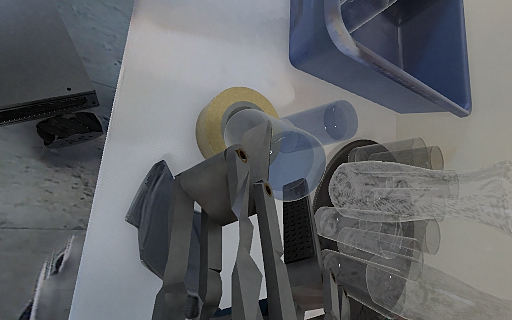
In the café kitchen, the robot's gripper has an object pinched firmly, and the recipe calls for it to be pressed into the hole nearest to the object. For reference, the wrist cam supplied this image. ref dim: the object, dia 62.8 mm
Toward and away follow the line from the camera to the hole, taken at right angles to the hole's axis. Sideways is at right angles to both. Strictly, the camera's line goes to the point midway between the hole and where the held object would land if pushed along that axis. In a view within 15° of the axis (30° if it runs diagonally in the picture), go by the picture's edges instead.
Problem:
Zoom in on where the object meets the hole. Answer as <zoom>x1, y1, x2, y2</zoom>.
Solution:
<zoom>110, 0, 340, 230</zoom>
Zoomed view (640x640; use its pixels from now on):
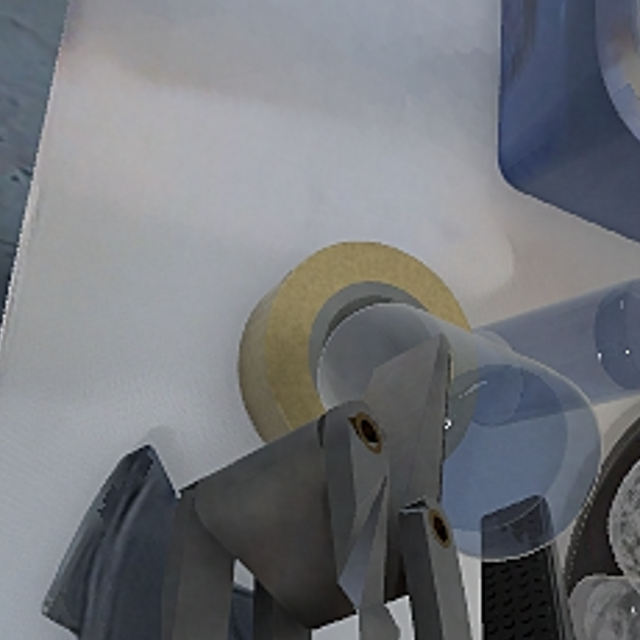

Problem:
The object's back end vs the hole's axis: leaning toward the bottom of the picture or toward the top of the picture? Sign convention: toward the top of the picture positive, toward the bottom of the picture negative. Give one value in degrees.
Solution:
-15

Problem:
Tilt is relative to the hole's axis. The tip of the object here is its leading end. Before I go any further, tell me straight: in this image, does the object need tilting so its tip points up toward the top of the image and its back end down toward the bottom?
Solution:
No

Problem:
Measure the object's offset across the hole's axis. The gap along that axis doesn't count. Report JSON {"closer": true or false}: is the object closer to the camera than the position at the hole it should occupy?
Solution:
{"closer": true}

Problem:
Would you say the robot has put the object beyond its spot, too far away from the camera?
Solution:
No

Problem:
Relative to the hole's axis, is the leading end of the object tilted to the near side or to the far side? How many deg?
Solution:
21° to the far side

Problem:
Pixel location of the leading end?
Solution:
x=388, y=376

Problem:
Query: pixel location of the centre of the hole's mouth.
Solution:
x=384, y=361

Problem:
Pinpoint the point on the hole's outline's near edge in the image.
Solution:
x=327, y=382

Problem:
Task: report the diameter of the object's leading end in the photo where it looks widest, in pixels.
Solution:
143

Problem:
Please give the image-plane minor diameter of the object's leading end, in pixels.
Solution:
135

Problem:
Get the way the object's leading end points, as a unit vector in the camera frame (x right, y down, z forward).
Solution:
[-0.29, -0.31, 0.91]

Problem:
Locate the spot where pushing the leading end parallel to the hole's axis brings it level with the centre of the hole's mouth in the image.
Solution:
x=364, y=384
